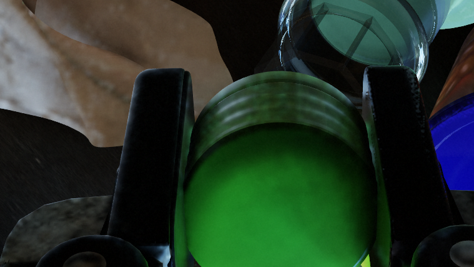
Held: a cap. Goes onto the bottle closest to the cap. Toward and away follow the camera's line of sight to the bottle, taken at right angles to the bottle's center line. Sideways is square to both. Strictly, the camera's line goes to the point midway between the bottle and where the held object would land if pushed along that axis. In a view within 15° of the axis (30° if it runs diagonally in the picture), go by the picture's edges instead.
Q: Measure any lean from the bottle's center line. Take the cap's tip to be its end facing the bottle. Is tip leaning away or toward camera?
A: away
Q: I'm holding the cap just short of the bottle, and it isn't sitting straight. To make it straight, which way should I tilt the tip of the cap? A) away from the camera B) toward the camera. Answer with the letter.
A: B
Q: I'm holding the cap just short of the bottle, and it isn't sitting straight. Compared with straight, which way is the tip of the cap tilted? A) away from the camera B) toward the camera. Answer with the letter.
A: A
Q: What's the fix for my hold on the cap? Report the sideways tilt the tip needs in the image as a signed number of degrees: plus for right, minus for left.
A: 13°
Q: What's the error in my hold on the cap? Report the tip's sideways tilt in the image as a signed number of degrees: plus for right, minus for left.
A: -13°
